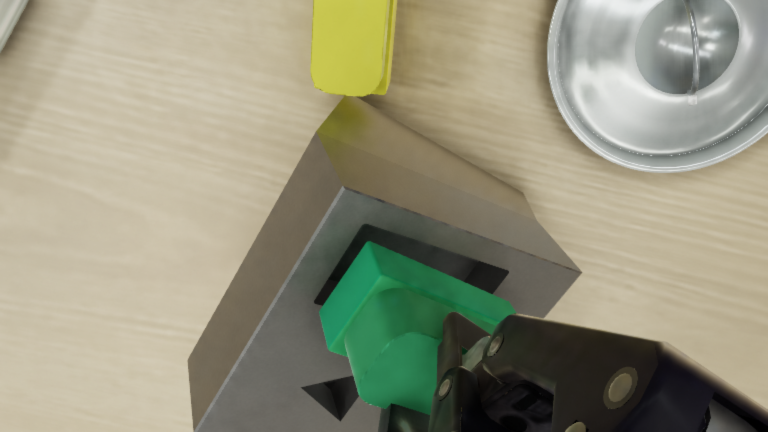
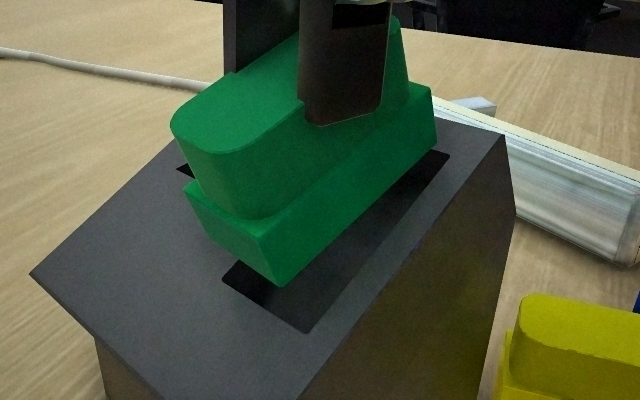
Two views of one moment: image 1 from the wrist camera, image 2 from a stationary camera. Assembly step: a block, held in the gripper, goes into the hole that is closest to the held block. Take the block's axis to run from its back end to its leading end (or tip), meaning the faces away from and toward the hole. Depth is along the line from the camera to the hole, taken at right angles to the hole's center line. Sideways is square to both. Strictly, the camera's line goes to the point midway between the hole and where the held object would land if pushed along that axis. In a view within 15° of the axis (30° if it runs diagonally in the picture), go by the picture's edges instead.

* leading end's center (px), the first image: (418, 307)
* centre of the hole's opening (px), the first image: (416, 286)
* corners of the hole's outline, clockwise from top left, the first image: (363, 222), (510, 271), (458, 337), (312, 303)
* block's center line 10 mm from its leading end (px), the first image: (427, 326)
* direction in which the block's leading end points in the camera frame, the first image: [-0.24, -0.50, 0.83]
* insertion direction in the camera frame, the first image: [-0.31, -0.56, 0.77]
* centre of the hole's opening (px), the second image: (336, 217)
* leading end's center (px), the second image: (325, 188)
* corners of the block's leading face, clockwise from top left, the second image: (207, 236), (358, 111), (439, 141), (281, 289)
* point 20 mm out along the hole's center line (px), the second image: (313, 169)
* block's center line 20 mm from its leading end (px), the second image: (307, 132)
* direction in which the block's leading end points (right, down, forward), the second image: [0.23, 0.71, 0.67]
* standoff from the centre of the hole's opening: 10 mm
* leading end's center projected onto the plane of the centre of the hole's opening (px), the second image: (335, 210)
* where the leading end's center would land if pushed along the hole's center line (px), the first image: (409, 289)
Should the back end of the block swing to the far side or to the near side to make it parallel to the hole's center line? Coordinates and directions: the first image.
far side
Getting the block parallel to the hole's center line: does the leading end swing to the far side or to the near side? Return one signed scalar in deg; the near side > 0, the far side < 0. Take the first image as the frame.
+6
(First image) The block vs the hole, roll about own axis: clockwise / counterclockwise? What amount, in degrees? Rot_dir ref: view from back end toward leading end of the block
3° clockwise
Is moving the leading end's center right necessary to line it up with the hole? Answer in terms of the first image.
yes
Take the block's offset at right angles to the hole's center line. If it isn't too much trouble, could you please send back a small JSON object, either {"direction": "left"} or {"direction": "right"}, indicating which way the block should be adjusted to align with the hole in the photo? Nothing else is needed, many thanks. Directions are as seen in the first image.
{"direction": "right"}
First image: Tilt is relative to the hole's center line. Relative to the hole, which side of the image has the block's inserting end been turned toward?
Right
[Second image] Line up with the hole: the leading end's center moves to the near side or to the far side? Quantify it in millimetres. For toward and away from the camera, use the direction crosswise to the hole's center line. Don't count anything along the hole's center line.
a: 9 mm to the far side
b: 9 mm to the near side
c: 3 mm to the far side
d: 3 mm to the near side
d
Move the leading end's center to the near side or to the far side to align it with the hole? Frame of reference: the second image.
near side
